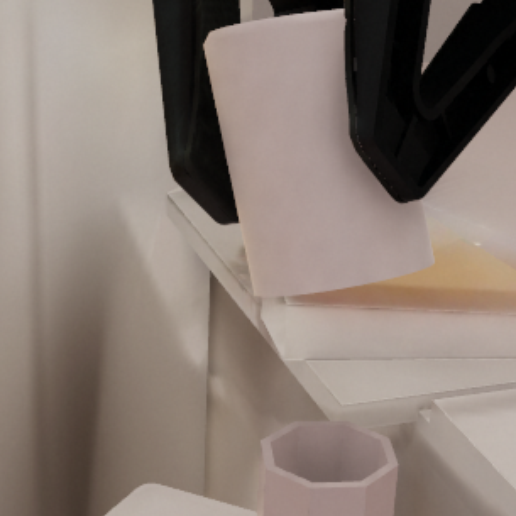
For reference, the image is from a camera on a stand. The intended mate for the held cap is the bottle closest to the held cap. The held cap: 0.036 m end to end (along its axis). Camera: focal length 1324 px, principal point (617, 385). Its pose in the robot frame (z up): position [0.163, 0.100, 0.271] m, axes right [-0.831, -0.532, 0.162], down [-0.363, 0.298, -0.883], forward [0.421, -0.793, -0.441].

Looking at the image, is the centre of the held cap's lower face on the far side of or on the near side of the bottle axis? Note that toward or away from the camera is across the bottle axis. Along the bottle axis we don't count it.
far side
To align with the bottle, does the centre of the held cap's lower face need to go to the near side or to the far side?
near side
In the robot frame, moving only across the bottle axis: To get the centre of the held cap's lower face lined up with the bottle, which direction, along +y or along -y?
+y
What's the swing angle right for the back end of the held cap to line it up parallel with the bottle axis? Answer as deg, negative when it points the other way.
16
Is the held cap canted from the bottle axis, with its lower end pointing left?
no
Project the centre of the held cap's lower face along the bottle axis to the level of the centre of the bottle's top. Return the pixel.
(333, 436)
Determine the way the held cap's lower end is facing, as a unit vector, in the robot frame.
[-0.38, 0.03, -0.92]
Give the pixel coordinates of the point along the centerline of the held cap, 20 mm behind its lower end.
(317, 138)
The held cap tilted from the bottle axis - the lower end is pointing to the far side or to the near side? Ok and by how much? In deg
17° to the near side
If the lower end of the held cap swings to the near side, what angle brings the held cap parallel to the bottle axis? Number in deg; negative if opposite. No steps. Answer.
-17
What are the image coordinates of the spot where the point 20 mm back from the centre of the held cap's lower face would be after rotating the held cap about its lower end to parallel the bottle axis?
(355, 144)
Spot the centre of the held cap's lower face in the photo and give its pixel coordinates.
(345, 277)
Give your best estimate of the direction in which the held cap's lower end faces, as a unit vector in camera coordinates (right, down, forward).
[0.15, 0.96, 0.22]
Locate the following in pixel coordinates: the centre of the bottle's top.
(329, 452)
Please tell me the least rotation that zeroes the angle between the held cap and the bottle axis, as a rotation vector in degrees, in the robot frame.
[-2, -23, 0]
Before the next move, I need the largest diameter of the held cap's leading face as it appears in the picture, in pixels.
182
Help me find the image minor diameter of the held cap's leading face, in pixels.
19
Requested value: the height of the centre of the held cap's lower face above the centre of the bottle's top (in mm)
26.5
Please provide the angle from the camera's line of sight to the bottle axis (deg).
59
